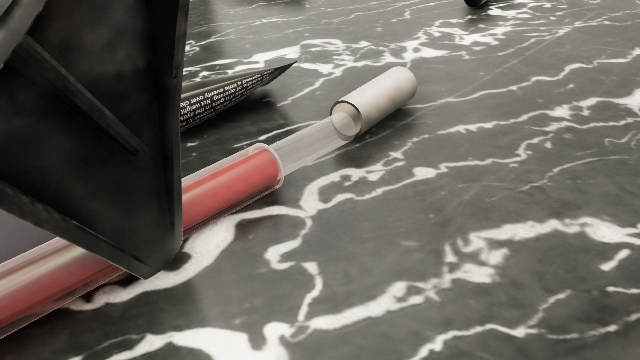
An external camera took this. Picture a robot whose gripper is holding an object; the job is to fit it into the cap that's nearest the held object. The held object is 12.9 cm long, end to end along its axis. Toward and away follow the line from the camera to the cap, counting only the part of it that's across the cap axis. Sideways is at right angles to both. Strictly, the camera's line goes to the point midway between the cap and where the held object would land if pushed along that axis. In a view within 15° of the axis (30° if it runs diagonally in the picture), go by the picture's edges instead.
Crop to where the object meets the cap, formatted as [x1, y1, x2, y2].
[280, 70, 390, 180]
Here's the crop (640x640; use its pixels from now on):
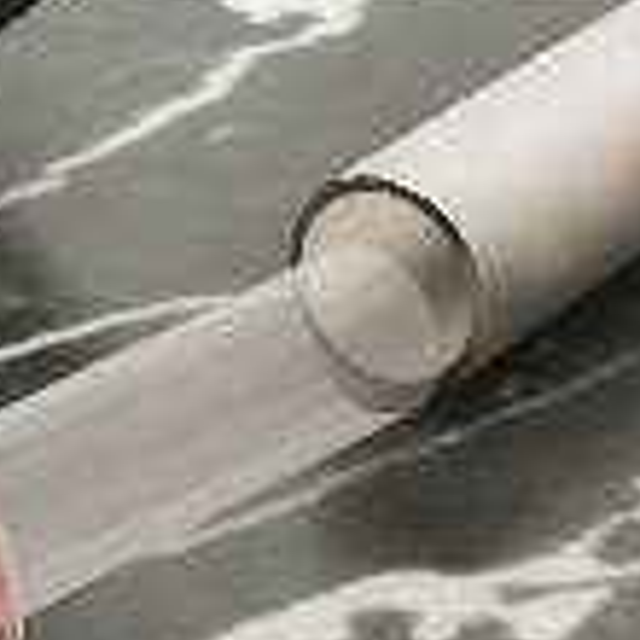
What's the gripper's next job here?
Swing the object's back end 5° toward the bottom of the picture and 6° toward the viewer, pivoting on its leading end. Shift the object 0.0017 m toward the top of the picture and 0.0012 m toward the viewer. Then slide it straight in.
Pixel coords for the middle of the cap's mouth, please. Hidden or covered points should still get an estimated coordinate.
(386, 287)
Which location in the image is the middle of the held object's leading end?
(371, 331)
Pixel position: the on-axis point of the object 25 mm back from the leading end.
(76, 481)
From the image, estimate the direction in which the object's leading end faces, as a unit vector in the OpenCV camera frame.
[0.67, -0.38, 0.64]
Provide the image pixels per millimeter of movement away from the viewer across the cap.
13.1
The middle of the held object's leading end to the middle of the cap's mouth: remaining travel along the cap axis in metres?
0.0018 m
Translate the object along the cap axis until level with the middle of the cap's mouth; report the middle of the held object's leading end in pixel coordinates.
(388, 320)
